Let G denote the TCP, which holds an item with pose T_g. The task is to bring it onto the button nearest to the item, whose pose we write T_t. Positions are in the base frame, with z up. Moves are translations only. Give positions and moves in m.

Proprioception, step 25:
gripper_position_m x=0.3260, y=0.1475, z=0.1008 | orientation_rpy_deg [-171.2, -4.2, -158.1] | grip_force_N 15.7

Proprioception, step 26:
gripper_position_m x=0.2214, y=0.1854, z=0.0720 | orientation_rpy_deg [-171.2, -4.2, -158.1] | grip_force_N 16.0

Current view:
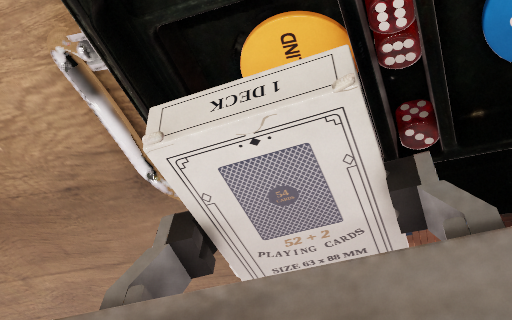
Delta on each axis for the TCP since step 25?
x=-0.1046, y=0.0379, z=-0.0288

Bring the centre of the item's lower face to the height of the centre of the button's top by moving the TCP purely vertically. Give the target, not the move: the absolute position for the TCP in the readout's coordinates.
x=0.2214, y=0.1854, z=0.0199

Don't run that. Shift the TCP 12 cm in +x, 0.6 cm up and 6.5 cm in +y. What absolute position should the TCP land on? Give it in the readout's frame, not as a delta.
x=0.3414, y=0.2504, z=0.0780
